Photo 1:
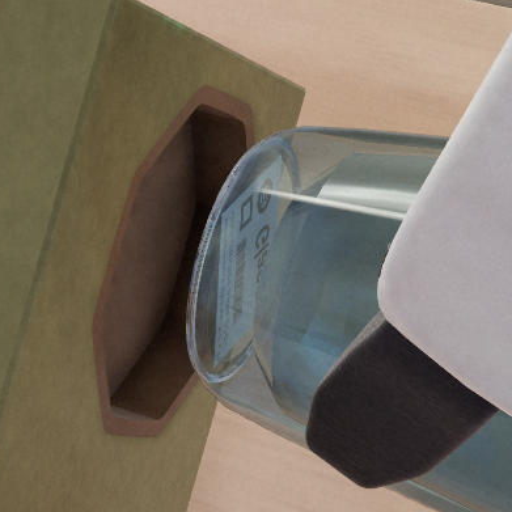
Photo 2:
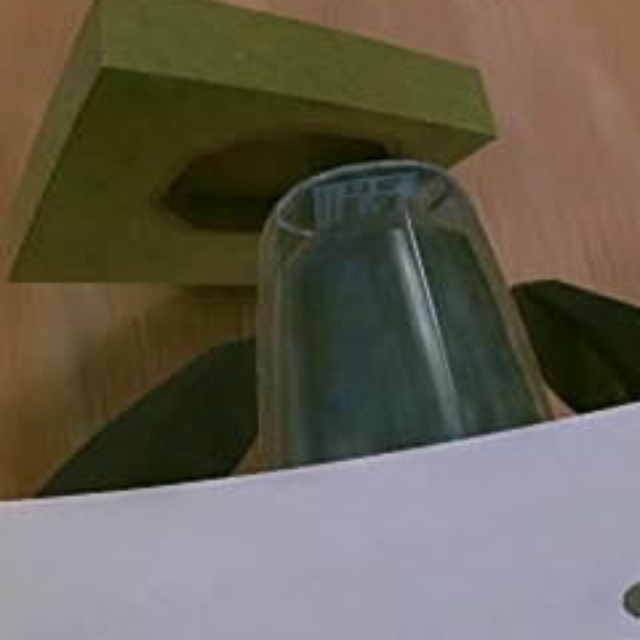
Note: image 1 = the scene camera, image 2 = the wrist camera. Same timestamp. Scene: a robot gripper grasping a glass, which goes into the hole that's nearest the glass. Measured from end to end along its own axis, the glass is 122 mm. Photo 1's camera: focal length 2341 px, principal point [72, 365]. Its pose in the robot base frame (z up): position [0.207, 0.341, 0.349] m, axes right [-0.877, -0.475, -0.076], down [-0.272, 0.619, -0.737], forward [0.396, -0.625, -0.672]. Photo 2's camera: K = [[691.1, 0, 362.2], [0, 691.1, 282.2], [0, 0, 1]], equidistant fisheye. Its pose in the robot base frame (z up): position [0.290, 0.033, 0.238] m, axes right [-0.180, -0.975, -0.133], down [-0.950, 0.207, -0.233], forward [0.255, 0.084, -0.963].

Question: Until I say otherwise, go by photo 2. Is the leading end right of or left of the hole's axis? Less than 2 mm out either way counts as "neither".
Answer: Right

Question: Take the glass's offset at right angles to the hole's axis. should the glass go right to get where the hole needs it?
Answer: no

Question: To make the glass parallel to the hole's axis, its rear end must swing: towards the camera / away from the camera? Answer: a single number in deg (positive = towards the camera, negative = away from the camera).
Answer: +0.5

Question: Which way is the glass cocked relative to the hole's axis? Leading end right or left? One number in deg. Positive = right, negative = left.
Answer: -0.3

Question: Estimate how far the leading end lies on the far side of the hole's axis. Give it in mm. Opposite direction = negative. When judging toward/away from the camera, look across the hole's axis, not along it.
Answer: +9.5

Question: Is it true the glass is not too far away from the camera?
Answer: No

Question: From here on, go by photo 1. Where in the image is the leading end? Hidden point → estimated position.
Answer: [240, 259]

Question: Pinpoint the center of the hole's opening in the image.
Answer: [179, 266]

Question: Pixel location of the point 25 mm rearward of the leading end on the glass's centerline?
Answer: [366, 295]

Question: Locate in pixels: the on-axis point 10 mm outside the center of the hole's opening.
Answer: [231, 280]

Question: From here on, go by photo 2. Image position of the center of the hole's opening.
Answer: [280, 189]

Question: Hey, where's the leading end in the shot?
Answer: [361, 199]

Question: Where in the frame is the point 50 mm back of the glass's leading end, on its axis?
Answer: [399, 388]

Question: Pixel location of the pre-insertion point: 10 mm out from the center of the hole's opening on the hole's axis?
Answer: [286, 226]

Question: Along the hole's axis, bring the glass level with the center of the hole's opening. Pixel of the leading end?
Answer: [359, 189]

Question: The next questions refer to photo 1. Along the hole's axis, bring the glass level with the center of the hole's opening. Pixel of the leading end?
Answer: [227, 255]
